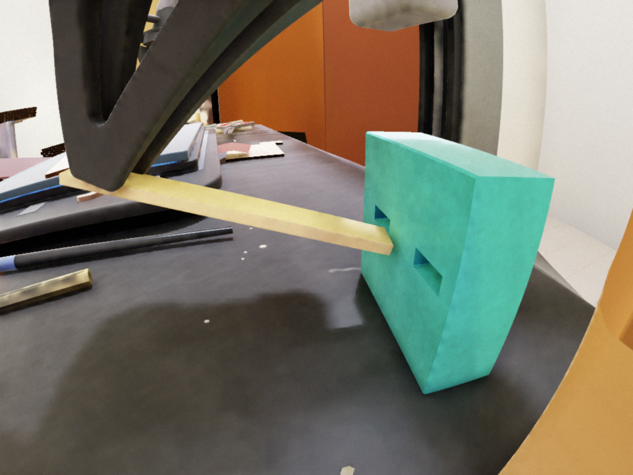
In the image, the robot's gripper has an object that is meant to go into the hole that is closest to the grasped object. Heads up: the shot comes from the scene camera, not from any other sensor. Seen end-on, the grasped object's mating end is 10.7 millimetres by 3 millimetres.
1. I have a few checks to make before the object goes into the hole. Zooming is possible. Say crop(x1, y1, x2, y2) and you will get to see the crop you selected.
crop(260, 150, 470, 360)
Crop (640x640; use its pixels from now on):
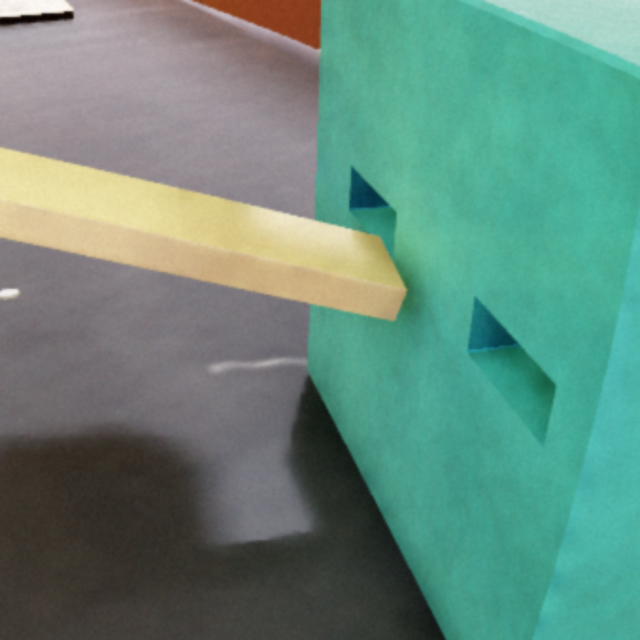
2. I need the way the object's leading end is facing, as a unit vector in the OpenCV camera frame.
[0.96, 0.21, 0.19]
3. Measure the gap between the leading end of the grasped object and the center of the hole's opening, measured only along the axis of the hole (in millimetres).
0.9 mm
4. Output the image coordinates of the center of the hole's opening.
(371, 211)
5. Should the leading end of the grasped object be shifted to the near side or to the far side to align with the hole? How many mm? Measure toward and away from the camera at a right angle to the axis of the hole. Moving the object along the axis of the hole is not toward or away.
Far side, 6.1 mm
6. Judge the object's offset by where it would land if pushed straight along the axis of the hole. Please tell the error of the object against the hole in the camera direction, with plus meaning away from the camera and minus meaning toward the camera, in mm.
-6.1 mm
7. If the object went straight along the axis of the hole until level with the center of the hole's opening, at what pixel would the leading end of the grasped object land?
(400, 276)
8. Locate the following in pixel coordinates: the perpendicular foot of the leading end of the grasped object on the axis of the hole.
(361, 212)
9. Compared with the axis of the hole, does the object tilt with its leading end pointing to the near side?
No
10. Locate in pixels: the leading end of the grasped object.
(390, 277)
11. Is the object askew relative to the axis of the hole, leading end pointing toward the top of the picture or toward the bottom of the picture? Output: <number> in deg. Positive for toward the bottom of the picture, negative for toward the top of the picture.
+16.8
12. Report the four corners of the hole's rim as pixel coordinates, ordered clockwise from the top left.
(351, 165), (396, 212), (392, 262), (348, 210)
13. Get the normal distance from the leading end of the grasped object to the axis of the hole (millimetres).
8.6 mm
